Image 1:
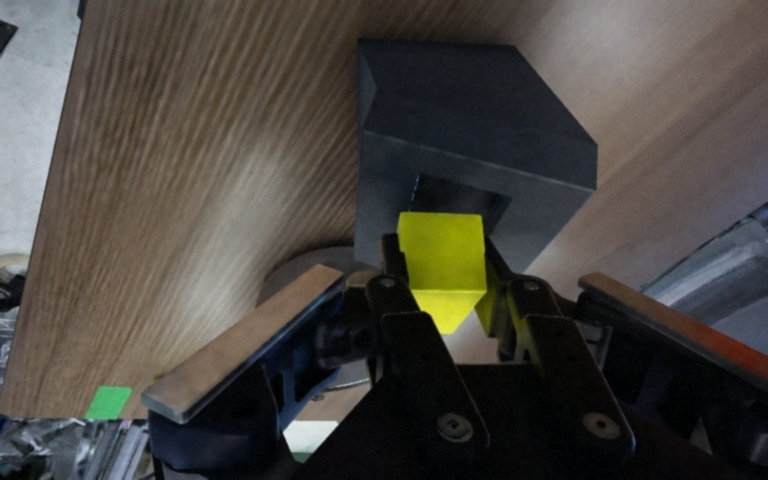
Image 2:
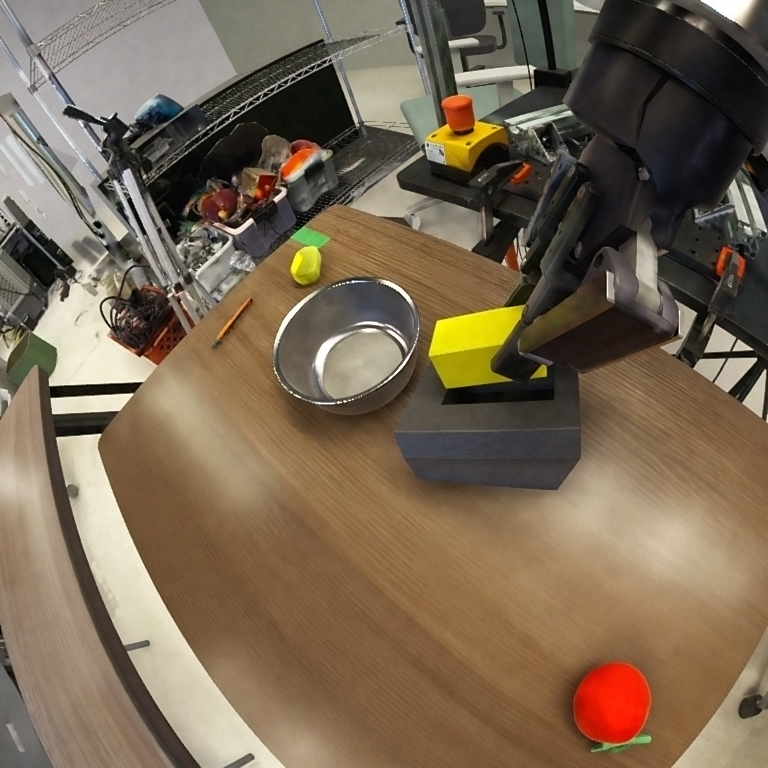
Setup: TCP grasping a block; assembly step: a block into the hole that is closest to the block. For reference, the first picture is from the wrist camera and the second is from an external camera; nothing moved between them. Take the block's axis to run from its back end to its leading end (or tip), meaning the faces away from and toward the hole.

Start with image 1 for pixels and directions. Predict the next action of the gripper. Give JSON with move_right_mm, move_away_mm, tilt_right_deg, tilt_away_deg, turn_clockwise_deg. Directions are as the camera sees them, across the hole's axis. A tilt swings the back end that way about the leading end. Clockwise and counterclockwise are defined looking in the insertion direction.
{"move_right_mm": 5.9, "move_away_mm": -0.4, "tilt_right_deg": -14, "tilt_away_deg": -4, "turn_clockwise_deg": 1}
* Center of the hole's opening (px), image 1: (447, 229)
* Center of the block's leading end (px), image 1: (428, 246)
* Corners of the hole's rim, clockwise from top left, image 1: (419, 172), (513, 197), (467, 271), (398, 252)
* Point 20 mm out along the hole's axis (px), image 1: (438, 270)
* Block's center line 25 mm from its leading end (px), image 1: (431, 305)
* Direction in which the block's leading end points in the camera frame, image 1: [0.00, -0.90, 0.43]
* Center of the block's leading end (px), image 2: (496, 364)
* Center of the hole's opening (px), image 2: (499, 384)
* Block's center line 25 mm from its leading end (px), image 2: (484, 333)
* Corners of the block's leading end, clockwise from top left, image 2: (453, 354), (545, 340), (547, 377), (446, 389)
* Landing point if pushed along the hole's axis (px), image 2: (499, 378)
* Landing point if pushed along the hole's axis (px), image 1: (433, 226)
